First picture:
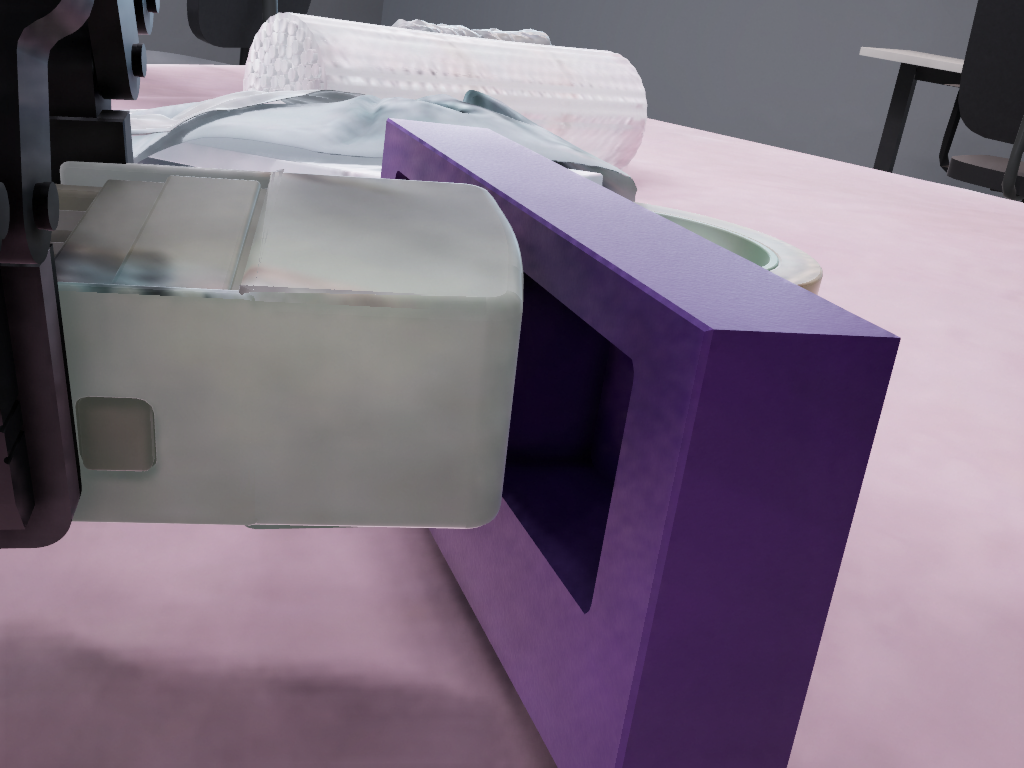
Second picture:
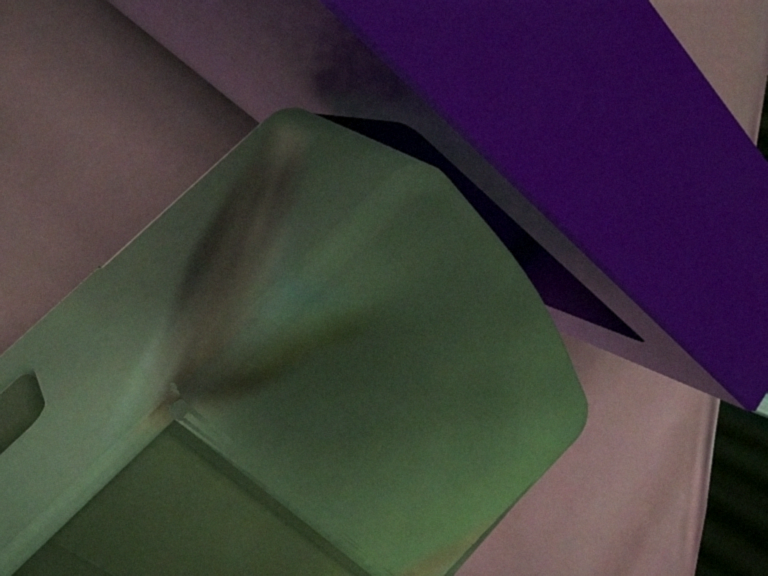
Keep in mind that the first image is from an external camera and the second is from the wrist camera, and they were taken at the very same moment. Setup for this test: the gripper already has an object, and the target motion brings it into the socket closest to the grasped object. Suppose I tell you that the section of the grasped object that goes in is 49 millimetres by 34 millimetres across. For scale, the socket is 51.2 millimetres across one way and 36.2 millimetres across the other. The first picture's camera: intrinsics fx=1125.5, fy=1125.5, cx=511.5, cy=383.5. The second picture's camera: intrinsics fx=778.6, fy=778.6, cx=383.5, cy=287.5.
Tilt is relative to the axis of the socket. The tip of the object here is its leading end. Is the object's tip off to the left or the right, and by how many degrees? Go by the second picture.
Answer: The right, 12°
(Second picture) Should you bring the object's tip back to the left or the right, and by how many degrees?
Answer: The left, 12°
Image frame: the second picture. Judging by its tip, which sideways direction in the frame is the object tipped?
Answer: Right
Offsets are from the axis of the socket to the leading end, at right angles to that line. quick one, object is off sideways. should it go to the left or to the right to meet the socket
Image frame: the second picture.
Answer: to the left
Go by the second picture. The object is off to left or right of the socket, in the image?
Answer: Right
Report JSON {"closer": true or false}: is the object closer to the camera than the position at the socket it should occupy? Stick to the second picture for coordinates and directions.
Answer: {"closer": true}
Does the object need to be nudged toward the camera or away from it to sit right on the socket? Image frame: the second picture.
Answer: Away from it
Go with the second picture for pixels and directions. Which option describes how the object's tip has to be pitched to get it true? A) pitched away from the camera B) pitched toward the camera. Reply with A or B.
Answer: B
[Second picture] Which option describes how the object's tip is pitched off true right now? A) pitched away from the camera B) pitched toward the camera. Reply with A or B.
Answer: A
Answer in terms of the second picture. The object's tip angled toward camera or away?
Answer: away
